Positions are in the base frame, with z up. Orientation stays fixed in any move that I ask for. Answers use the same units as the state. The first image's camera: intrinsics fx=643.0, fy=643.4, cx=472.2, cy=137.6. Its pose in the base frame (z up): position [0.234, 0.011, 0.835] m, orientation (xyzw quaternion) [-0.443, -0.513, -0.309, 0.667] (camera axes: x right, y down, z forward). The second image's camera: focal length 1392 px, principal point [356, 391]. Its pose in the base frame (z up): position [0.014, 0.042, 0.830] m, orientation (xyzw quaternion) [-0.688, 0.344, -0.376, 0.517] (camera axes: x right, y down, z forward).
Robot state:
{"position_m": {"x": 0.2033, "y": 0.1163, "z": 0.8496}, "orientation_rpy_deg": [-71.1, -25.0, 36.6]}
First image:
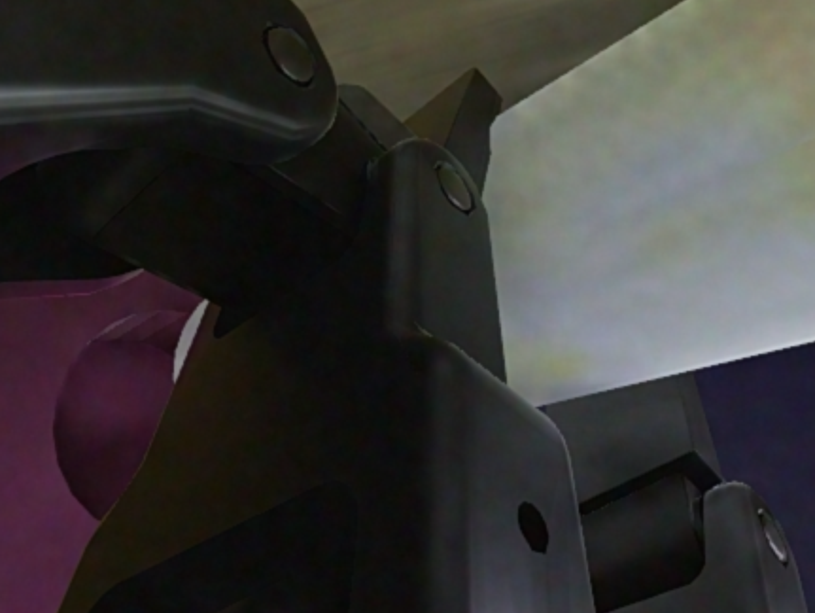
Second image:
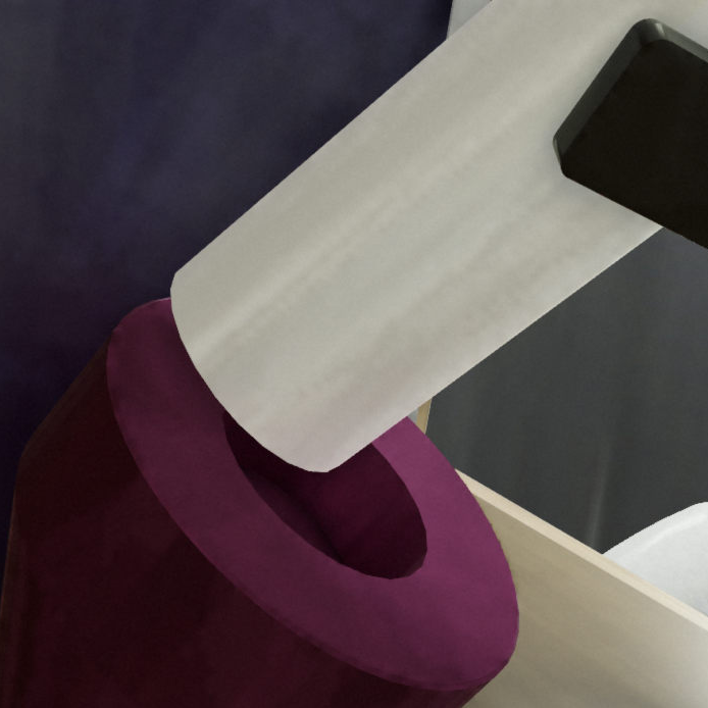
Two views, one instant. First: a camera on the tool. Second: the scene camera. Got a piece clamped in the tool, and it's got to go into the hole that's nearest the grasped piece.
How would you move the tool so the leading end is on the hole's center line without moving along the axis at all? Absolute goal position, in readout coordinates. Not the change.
{"x": 0.2088, "y": 0.1000, "z": 0.8387}
